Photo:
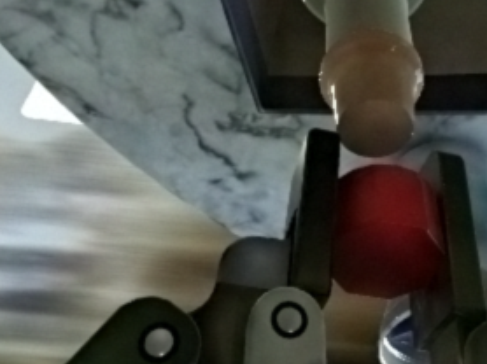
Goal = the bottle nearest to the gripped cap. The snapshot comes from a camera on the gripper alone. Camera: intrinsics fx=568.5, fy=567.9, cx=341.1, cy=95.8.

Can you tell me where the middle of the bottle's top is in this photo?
(375, 130)

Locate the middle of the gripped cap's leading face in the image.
(380, 204)

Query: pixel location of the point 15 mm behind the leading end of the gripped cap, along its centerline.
(384, 263)

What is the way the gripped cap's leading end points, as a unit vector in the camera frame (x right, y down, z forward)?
[0.00, -0.60, 0.80]

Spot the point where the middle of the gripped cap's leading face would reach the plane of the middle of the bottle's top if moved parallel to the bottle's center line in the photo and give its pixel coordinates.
(376, 154)

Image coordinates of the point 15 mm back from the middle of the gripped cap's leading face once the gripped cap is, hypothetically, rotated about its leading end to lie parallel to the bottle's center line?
(384, 264)

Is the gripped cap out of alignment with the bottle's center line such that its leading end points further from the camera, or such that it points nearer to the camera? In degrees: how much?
Further, 1°

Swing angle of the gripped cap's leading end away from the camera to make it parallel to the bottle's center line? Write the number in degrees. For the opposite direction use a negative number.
-1

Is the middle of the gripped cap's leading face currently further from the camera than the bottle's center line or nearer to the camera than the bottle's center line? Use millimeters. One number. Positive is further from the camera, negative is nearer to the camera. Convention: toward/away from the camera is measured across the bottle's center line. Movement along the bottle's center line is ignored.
7.6

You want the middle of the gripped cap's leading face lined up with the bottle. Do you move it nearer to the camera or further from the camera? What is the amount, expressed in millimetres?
Nearer, 7.6 mm
